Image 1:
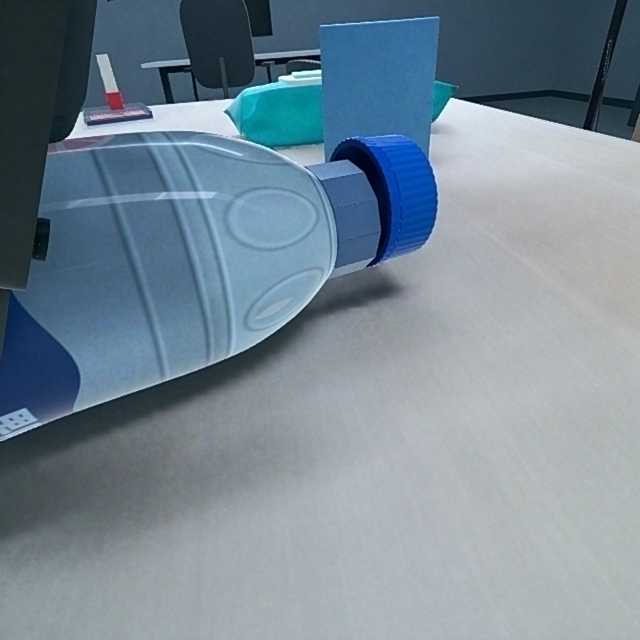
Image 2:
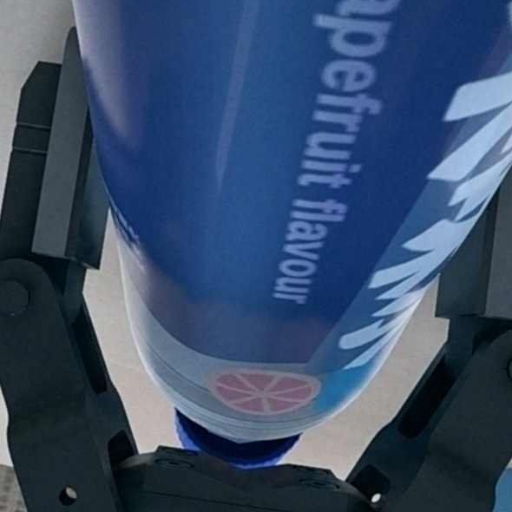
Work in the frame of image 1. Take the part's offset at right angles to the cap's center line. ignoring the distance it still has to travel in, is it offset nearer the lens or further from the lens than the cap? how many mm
further from the lens, 1.0 mm
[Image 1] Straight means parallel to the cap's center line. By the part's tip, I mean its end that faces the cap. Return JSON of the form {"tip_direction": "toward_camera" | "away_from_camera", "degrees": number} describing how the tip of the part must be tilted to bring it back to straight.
{"tip_direction": "toward_camera", "degrees": 3}
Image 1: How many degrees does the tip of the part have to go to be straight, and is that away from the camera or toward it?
3°, toward the camera
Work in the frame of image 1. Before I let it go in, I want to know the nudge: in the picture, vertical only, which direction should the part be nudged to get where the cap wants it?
Up
